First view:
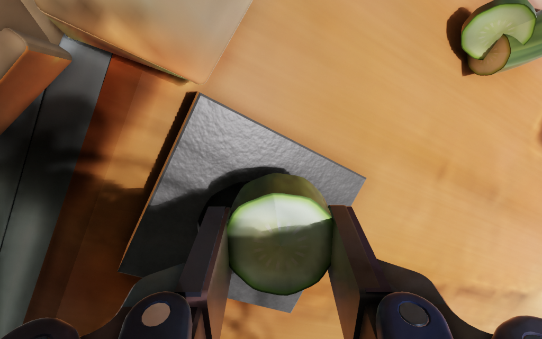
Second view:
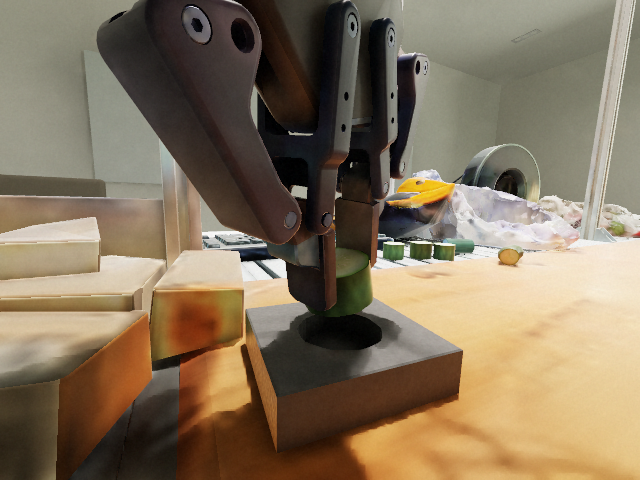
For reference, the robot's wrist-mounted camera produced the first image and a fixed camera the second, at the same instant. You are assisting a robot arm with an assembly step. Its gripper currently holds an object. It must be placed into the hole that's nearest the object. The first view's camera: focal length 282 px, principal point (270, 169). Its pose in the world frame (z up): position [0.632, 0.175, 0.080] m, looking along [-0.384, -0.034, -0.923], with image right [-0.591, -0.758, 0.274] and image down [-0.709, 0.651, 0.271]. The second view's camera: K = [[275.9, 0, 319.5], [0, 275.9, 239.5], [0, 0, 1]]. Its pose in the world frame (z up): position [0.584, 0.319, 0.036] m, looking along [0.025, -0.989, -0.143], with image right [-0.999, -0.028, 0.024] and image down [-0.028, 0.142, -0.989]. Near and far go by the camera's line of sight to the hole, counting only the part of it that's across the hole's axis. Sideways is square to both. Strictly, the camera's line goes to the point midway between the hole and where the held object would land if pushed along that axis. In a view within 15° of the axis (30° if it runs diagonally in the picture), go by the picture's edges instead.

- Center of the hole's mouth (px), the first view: (248, 226)
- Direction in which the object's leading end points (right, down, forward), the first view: [0.01, -0.28, 0.96]
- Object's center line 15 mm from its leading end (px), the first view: (280, 238)
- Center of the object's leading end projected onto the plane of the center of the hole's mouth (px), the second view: (338, 317)
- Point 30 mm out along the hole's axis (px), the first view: (267, 269)
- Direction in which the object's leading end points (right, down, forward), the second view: [0.16, 0.92, 0.35]
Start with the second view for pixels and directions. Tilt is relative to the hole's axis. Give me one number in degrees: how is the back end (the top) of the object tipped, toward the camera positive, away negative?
+13°
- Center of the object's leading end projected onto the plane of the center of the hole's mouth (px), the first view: (270, 205)
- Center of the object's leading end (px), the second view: (338, 295)
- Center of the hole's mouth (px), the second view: (339, 328)
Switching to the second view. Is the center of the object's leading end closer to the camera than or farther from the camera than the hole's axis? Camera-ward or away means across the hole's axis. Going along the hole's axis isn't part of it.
Farther
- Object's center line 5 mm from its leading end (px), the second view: (337, 287)
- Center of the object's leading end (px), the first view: (279, 217)
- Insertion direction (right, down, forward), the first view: [-0.27, -0.27, 0.92]
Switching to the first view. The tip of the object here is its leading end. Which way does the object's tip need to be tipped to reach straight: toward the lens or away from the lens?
Toward the lens, by 7°.
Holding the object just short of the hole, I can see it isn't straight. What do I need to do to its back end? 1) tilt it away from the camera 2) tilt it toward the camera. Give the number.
1
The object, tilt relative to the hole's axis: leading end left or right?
Right
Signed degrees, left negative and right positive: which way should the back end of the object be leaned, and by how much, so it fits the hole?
+15°
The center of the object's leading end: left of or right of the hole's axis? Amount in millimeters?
Right, 12 mm
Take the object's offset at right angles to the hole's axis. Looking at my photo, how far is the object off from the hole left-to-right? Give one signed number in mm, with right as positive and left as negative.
+12 mm
